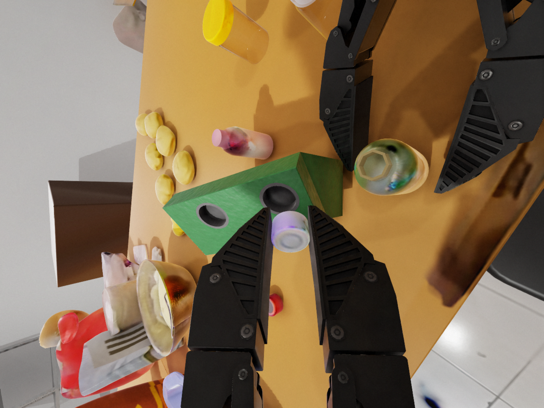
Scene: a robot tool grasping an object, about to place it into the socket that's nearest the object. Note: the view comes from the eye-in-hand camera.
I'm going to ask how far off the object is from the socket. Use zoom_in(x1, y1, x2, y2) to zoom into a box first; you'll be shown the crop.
zoom_in(230, 160, 350, 280)
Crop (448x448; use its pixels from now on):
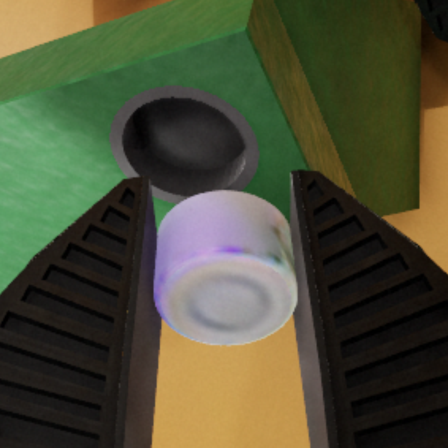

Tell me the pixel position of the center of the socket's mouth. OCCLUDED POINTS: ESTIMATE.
(183, 149)

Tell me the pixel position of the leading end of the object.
(223, 236)

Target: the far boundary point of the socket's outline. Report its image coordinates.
(172, 194)

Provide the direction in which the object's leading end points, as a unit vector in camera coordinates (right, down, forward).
[0.05, -0.62, 0.78]

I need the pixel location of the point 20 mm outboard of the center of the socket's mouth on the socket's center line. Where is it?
(162, 215)

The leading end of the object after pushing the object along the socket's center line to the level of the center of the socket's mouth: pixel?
(244, 141)

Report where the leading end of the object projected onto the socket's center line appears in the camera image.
(154, 242)

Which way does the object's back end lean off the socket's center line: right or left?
Right

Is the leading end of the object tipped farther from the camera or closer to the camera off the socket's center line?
Farther

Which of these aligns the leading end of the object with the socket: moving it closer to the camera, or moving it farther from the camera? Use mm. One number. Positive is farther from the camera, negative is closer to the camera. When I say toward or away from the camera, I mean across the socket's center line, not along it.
+6.1

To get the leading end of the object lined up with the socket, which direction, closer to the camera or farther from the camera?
Farther

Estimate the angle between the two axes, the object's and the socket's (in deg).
9.7°
